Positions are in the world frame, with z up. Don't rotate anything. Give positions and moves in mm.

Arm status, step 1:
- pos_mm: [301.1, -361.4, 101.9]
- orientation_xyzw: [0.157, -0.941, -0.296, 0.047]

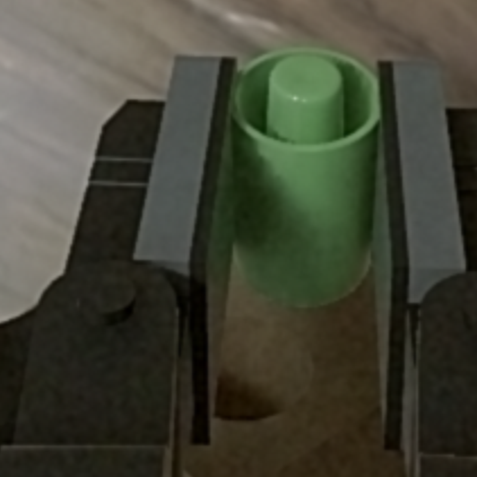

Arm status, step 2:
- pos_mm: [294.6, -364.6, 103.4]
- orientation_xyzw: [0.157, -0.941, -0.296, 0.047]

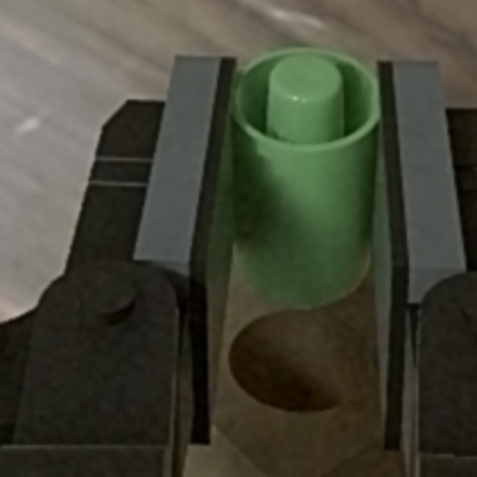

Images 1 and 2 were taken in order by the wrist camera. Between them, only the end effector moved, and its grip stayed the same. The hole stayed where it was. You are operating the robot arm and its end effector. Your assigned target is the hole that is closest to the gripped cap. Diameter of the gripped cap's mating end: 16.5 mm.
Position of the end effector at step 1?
[301.1, -361.4, 101.9]

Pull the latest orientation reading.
[0.157, -0.941, -0.296, 0.047]
